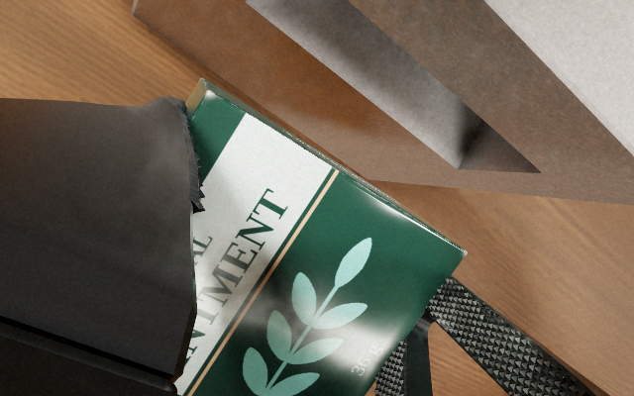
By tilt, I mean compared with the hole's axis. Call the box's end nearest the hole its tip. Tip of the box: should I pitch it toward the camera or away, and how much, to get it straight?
Away, 15°
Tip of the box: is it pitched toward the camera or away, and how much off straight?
Toward, 15°
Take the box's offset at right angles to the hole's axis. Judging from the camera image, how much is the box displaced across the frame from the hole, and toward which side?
2.7 mm toward the left
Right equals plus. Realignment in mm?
2.7 mm
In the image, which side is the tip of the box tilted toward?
Right
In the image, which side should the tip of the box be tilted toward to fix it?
Left
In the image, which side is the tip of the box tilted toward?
Right
